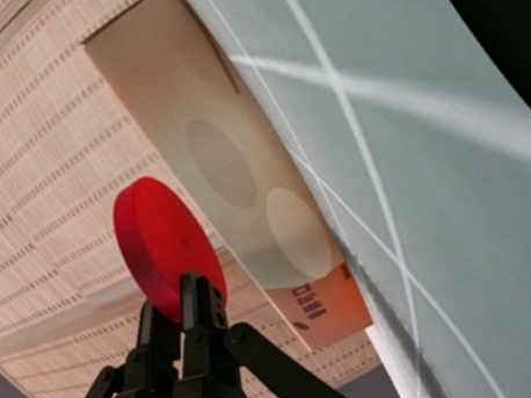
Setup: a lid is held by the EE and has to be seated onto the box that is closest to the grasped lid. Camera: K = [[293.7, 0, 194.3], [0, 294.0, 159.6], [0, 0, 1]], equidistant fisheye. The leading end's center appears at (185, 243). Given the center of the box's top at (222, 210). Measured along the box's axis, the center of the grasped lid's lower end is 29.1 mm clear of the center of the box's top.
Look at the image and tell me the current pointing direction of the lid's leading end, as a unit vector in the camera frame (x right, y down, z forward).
[0.82, -0.54, -0.18]

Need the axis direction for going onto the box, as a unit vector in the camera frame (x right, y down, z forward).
[0.82, -0.54, -0.17]

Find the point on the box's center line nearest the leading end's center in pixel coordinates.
(183, 233)

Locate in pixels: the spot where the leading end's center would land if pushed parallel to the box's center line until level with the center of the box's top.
(226, 219)

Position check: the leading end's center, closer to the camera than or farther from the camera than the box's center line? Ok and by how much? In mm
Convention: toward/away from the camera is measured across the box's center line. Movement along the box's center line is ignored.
Can't tell exactly from this view: somewhere between 13.0 mm closer and 3.0 mm farther. I'd look again from closer, or from another side.
